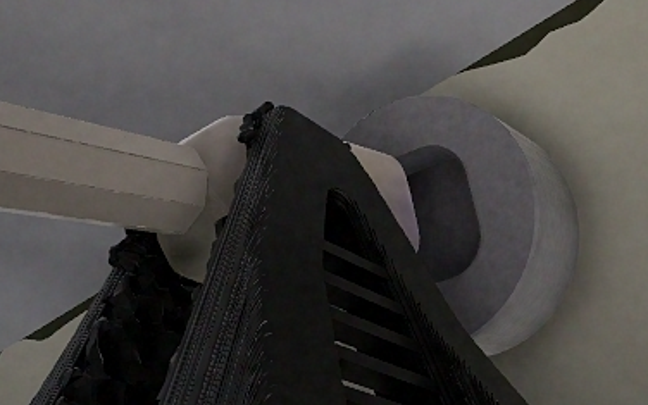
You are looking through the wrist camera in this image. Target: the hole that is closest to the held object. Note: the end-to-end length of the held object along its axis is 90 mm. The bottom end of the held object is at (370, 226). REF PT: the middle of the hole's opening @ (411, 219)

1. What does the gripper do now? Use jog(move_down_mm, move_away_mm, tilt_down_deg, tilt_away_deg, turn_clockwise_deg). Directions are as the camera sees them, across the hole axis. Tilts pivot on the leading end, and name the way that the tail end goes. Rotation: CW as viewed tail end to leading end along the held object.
jog(-3.3, -5.9, -4, -5, 0)
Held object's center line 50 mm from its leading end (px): (131, 181)
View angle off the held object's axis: 38°
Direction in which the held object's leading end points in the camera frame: [0.65, 0.21, 0.73]
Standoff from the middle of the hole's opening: 3 mm
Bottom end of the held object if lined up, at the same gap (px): (404, 216)
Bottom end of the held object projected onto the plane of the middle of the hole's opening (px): (377, 228)
